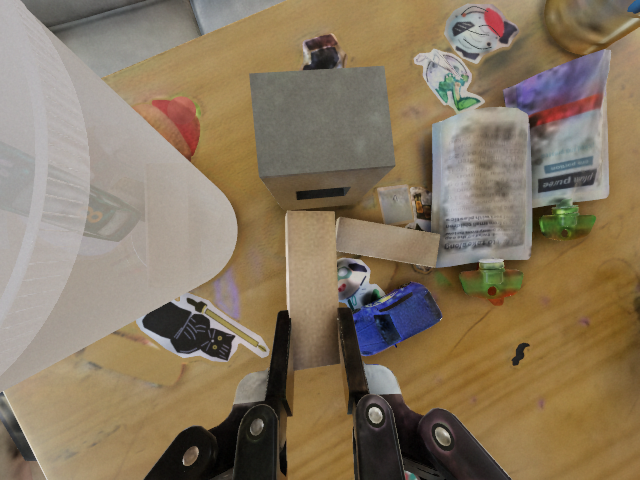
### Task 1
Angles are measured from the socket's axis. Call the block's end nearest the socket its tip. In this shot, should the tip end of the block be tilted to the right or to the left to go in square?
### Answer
It should be tilted to the left.
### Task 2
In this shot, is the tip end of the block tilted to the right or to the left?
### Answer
It's tilted to the right.
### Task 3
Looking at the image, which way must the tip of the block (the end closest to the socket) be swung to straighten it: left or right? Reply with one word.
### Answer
left
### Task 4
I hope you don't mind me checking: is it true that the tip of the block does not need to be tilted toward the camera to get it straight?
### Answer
No
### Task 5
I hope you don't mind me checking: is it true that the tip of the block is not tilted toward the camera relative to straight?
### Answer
Yes
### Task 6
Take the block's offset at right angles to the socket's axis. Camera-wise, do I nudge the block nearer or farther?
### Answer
farther
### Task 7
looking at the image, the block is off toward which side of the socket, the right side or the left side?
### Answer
the left side
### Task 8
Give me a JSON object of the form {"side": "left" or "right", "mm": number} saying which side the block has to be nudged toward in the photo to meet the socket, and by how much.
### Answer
{"side": "right", "mm": 8.3}
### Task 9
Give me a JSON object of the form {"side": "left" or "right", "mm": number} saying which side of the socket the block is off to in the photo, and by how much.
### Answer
{"side": "left", "mm": 8.3}
